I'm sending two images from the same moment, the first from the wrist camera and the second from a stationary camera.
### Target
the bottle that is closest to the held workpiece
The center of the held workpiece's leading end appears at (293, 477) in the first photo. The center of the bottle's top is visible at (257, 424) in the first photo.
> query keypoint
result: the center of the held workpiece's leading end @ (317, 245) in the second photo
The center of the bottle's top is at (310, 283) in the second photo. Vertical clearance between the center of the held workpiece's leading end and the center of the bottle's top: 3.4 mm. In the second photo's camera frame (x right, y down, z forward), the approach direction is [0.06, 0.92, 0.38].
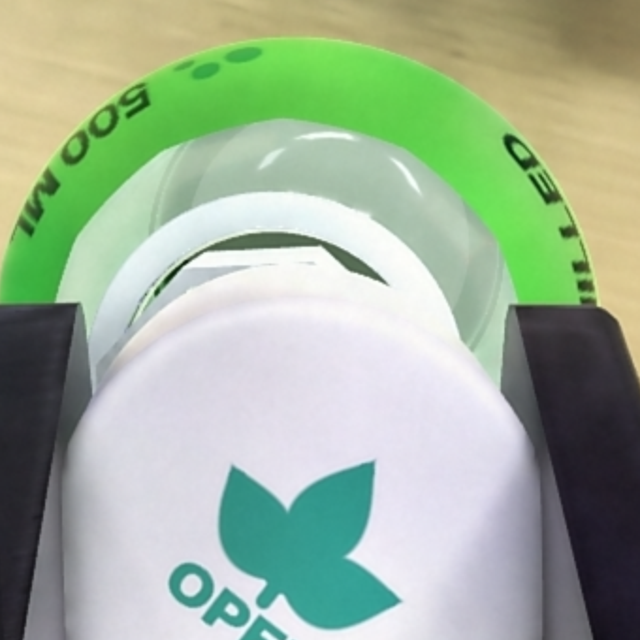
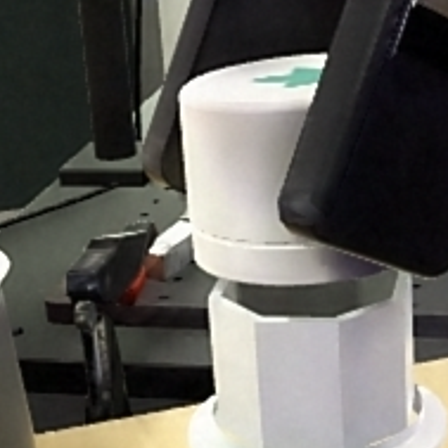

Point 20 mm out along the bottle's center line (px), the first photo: (234, 484)
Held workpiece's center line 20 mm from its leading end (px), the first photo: (298, 549)
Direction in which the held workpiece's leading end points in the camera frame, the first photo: [0.05, 0.00, 1.00]
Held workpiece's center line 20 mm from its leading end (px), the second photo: (303, 82)
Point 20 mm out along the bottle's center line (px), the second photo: (301, 121)
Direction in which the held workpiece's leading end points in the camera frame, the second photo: [0.10, 0.94, 0.34]
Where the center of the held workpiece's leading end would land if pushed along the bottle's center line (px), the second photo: (318, 271)
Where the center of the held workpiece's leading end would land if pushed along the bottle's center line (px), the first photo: (296, 467)
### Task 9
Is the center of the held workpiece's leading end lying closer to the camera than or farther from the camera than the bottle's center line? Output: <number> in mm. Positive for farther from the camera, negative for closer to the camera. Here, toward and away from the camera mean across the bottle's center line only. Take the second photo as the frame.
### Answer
4.0
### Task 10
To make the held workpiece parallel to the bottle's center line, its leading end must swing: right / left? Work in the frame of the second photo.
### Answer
Left
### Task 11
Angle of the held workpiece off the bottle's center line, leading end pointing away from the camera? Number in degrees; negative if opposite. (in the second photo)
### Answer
-3
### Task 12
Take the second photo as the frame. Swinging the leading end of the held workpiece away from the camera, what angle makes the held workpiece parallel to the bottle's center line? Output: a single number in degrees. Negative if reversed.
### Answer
3
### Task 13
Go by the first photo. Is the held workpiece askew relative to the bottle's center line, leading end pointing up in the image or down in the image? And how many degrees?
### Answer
0°
